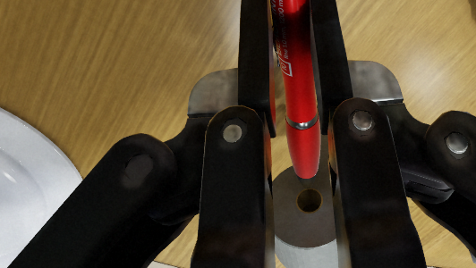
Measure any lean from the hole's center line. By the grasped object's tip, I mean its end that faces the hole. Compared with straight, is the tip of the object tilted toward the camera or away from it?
The tip is tilted 7.8° away from the camera.
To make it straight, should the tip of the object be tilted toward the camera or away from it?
The tip should be tilted 7.8° toward the camera.
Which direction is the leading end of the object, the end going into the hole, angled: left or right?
left
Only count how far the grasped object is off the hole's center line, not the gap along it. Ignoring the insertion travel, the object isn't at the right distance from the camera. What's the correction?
Bring it closer to the camera.
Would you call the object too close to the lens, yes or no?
No
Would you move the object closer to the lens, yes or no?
Yes
